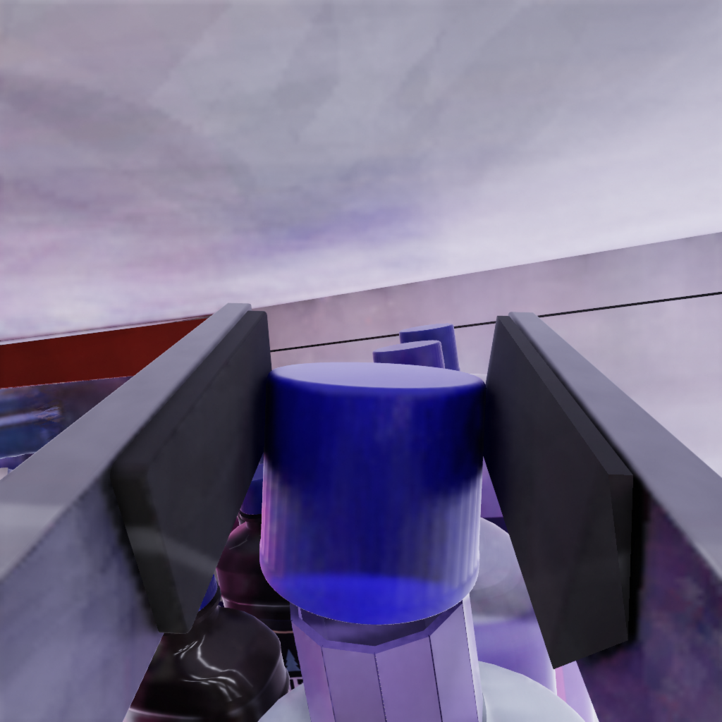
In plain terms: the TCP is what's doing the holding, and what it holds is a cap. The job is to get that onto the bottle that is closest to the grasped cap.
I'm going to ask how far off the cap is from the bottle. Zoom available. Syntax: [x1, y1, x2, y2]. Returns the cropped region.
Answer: [240, 282, 680, 722]
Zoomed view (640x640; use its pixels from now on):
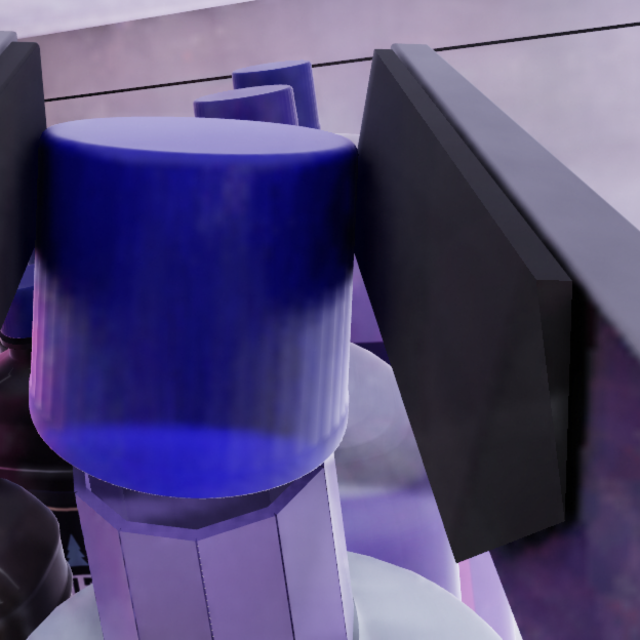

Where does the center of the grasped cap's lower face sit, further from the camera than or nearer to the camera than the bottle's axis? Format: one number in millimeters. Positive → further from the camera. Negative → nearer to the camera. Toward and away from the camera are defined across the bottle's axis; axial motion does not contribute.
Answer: -0.1

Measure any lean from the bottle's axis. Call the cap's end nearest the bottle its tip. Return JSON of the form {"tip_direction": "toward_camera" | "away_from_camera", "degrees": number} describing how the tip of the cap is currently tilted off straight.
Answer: {"tip_direction": "toward_camera", "degrees": 2}

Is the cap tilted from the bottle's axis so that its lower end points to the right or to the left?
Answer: left

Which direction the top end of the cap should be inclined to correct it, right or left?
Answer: It should be inclined to the left.
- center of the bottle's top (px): [197, 432]
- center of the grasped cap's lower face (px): [187, 389]
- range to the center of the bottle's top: 8.9 cm
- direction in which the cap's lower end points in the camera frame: [-0.04, 1.00, 0.09]
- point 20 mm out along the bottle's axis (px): [173, 286]
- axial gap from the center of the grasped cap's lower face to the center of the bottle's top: 6.2 mm
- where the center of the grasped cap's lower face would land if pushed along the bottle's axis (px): [194, 433]
